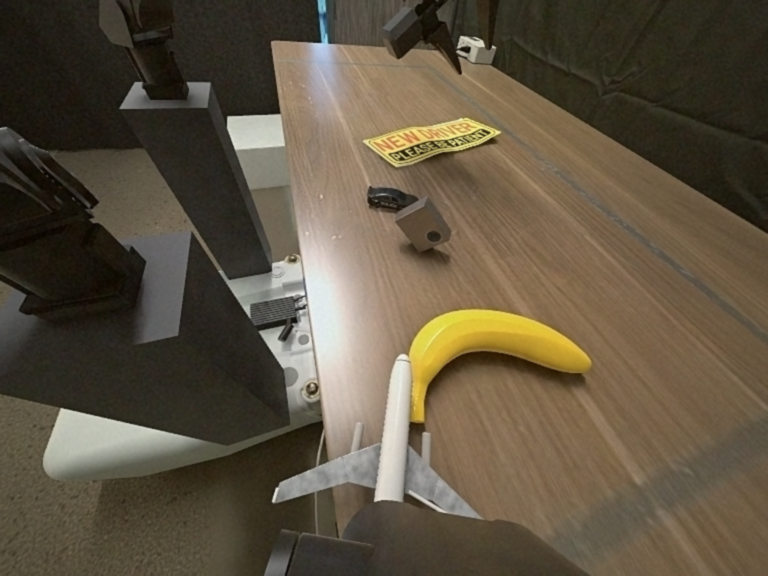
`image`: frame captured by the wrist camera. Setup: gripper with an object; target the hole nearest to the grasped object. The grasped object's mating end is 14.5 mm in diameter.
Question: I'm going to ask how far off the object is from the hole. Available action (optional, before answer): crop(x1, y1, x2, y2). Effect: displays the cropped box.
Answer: crop(260, 160, 600, 500)
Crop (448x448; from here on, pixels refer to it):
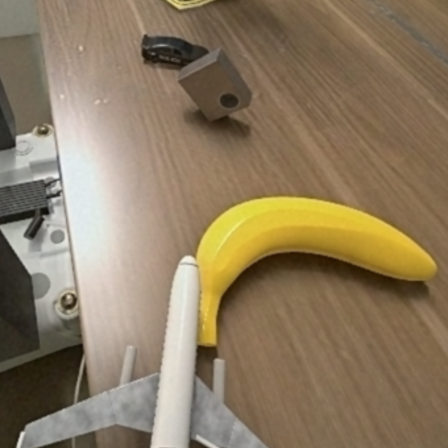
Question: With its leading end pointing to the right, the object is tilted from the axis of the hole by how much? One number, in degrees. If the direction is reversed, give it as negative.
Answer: -9.7
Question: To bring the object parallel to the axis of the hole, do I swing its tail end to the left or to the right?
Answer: Left
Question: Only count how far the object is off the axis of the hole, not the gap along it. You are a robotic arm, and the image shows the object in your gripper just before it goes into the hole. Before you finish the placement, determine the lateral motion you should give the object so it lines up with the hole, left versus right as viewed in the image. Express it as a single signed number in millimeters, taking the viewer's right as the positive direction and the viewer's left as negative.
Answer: -3 mm
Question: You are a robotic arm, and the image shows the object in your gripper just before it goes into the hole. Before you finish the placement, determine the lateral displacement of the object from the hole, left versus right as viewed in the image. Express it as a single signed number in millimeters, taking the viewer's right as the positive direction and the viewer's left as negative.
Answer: +3 mm
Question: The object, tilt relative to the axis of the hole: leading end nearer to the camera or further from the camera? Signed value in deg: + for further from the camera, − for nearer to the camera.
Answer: -3.5
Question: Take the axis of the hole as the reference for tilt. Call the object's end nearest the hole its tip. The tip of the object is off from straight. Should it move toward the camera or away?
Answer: away
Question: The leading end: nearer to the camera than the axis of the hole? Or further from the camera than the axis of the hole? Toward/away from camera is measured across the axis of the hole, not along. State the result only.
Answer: Nearer
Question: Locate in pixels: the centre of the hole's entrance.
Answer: [228, 101]
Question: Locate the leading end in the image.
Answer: [189, 255]
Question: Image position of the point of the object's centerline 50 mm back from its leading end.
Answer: [179, 358]
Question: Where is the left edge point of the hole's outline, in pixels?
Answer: [219, 98]
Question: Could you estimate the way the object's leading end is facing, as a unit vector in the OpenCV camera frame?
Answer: [0.14, -0.82, 0.55]
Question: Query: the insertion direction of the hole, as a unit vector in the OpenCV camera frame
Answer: [0.30, -0.75, 0.59]
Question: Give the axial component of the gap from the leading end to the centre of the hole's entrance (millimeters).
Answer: 151 mm
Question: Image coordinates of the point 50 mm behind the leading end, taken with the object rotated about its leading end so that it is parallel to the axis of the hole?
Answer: [162, 353]
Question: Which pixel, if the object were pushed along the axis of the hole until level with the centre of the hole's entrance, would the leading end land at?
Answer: [236, 88]
